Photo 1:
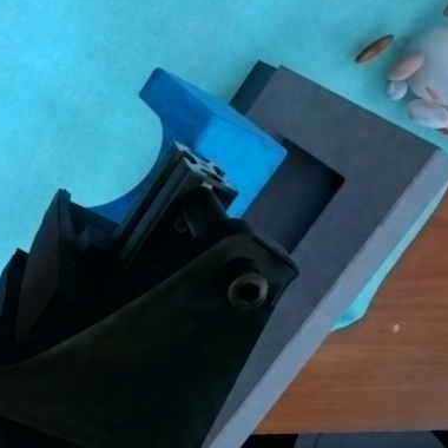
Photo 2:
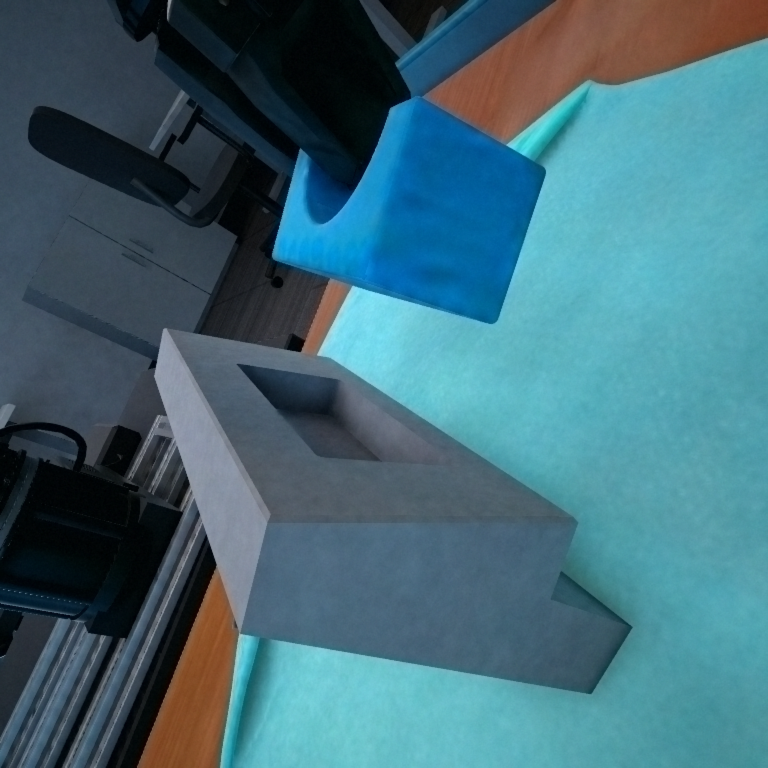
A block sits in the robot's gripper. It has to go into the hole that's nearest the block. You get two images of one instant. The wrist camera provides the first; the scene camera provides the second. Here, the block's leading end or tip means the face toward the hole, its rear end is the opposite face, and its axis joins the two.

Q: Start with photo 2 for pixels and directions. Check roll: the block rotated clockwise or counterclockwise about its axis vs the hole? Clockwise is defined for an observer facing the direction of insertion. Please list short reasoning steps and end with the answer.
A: Across its leading end, its midline runs from (305, 267) to (419, 304)
Matched to the hole, that would run from (306, 267) to (418, 304)
So it's rolled about 2° clockwise
Answer: clockwise
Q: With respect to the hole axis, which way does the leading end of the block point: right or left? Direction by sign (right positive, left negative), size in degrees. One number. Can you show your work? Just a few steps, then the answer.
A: Leading end at (366, 287)
20 mm back along its center line: (393, 197)
If it were straight, that would be at (390, 195)
The difference has a component of 3.5 px right
At about 4.67 px/mm, that's 3.5 / 4.67 = 0.7 mm
Its rear end leans asin(0.7 / 20) = 2° that way, so its leading end points left
Answer: -2
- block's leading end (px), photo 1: (195, 206)
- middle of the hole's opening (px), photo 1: (249, 227)
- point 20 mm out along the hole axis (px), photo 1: (212, 214)
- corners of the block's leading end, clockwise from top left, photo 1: (223, 100), (291, 152), (163, 323), (120, 248)
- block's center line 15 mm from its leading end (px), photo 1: (159, 193)
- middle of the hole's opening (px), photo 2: (332, 407)
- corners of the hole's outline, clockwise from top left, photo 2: (235, 363), (340, 379), (461, 467), (317, 457)
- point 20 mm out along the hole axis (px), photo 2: (353, 323)
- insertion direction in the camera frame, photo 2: [-0.26, 0.95, 0.18]
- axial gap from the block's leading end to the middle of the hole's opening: 28.5 mm
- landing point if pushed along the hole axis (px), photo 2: (334, 408)
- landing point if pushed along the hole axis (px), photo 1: (249, 225)
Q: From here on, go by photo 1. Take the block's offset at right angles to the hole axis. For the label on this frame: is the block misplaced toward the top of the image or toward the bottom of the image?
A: Top
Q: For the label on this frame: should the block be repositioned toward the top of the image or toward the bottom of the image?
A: Bottom
